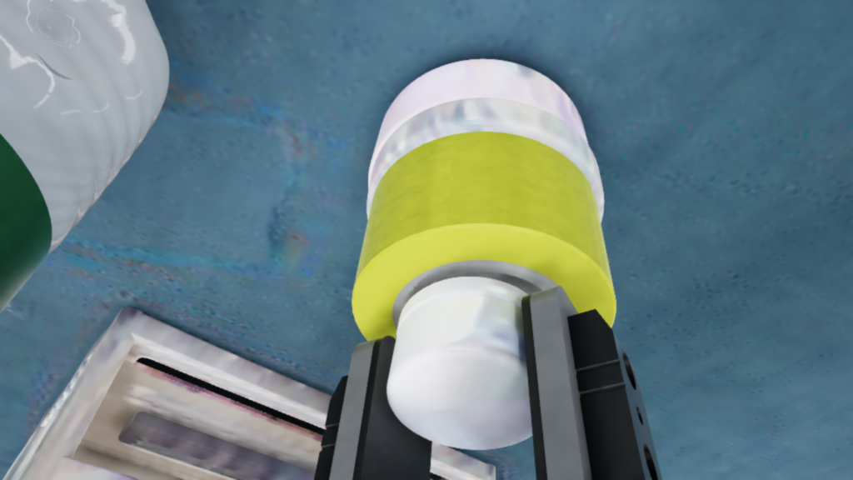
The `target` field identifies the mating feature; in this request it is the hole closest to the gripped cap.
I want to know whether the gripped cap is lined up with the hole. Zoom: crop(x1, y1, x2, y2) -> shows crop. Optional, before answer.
crop(330, 190, 620, 480)
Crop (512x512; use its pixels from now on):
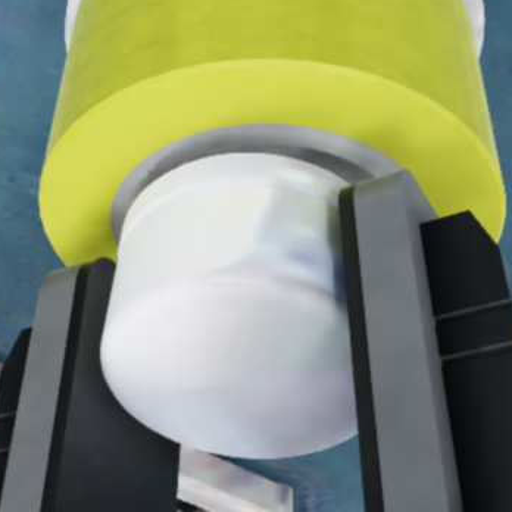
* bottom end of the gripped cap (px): (252, 242)
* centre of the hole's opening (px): (266, 228)
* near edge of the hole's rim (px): (268, 141)
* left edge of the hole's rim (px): (137, 225)
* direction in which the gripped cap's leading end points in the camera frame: [0.10, -0.64, 0.76]
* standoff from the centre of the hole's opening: 5 mm
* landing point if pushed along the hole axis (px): (253, 206)
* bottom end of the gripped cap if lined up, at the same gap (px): (266, 265)

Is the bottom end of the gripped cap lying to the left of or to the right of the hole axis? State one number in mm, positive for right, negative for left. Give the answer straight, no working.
-2

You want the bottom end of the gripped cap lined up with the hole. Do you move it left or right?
right

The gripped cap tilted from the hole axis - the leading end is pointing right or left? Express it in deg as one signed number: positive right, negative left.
1.4

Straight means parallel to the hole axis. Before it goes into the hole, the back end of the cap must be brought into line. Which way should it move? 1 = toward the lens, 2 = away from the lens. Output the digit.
2

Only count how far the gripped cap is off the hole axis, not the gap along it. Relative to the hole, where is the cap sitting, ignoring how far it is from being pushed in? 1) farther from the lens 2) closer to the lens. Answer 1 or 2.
2
